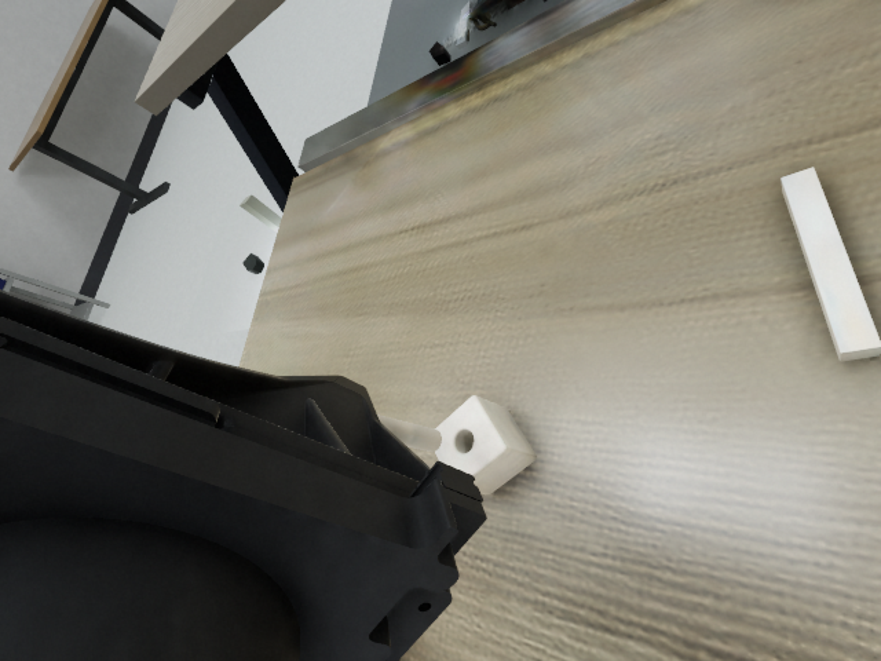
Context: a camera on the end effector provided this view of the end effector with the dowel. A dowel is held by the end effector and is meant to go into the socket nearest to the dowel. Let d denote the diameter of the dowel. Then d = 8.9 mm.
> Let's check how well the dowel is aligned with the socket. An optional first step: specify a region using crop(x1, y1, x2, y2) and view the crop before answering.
crop(340, 380, 480, 520)
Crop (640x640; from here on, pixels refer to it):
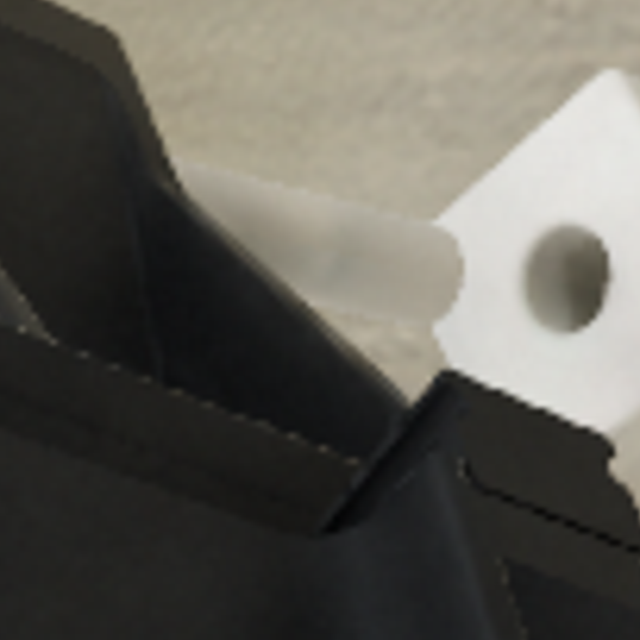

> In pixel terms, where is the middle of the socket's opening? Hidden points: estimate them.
(562, 277)

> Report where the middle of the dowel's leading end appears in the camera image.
(430, 276)

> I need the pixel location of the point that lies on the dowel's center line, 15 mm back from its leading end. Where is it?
(301, 246)

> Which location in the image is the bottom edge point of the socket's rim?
(548, 333)

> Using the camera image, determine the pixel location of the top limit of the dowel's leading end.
(442, 226)

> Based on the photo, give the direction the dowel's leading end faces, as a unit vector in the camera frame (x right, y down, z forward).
[0.70, 0.32, 0.64]

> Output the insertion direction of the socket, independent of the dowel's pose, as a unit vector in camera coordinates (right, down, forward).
[0.60, 0.33, 0.73]

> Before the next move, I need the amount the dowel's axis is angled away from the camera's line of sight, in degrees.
47

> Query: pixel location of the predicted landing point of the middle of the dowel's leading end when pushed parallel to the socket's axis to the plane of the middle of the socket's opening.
(532, 302)

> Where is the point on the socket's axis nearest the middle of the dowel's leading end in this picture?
(460, 250)

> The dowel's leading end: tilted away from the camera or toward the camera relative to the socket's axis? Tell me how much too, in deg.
8° toward

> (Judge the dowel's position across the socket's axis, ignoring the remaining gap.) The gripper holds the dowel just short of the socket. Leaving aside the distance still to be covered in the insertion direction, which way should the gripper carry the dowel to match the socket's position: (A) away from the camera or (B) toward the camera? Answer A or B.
B

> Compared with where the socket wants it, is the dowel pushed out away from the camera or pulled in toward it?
Pushed out

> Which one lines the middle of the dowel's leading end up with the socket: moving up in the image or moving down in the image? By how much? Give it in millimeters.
2.9 mm up
